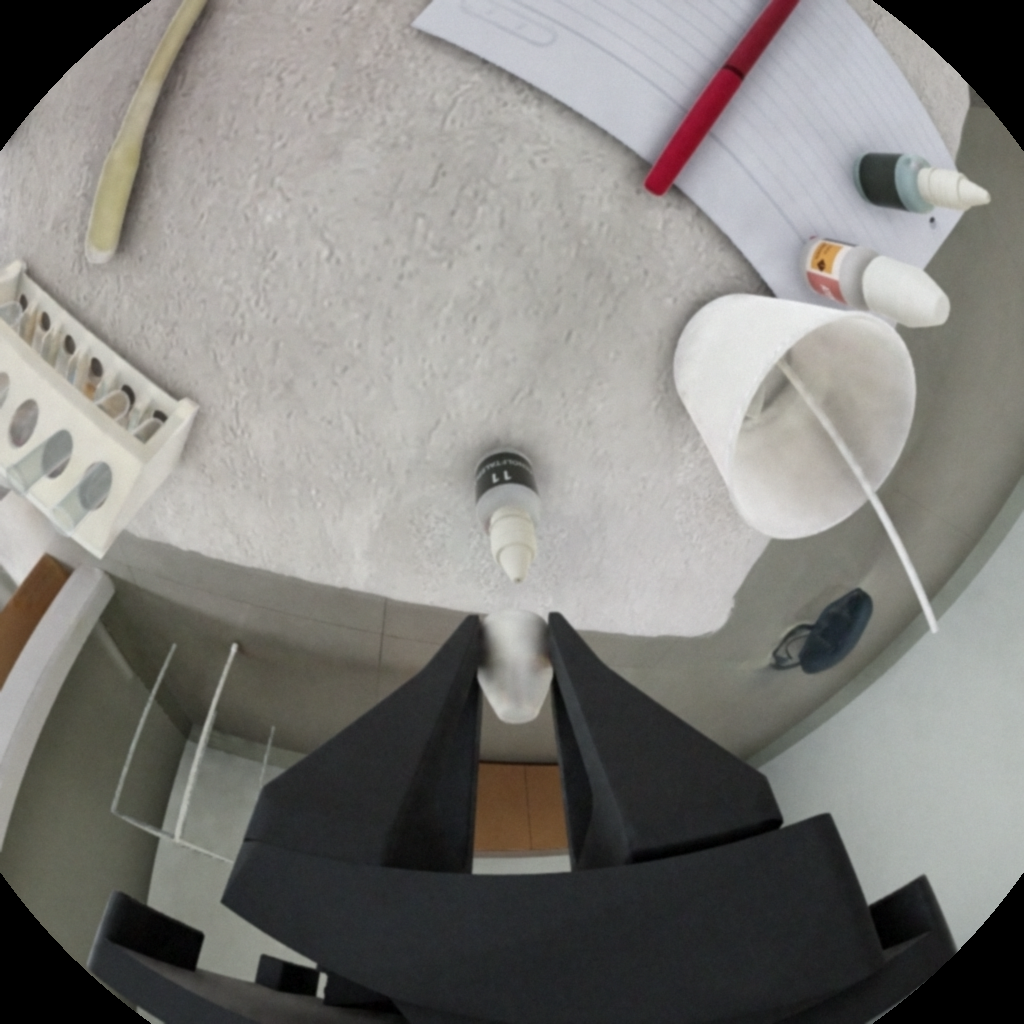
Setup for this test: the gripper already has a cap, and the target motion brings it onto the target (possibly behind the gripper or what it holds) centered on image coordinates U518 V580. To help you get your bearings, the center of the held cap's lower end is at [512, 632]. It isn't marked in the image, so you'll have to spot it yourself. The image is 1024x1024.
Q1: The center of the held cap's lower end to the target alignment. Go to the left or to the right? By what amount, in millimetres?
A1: 2.8 mm right
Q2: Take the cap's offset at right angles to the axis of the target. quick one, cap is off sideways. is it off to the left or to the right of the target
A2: to the left
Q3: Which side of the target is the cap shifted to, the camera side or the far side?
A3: The far side, 6.9 mm.
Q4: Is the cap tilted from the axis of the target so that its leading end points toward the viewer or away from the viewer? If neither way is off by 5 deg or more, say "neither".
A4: neither
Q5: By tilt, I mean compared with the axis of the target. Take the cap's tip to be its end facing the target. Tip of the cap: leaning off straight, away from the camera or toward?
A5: Away
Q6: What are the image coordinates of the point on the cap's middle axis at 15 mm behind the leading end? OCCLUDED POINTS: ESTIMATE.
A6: [515, 678]
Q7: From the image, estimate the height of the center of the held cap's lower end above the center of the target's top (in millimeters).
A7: 12.4
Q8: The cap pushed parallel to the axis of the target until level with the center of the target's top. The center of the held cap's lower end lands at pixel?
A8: [510, 597]
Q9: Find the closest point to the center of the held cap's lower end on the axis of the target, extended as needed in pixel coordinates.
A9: [521, 615]
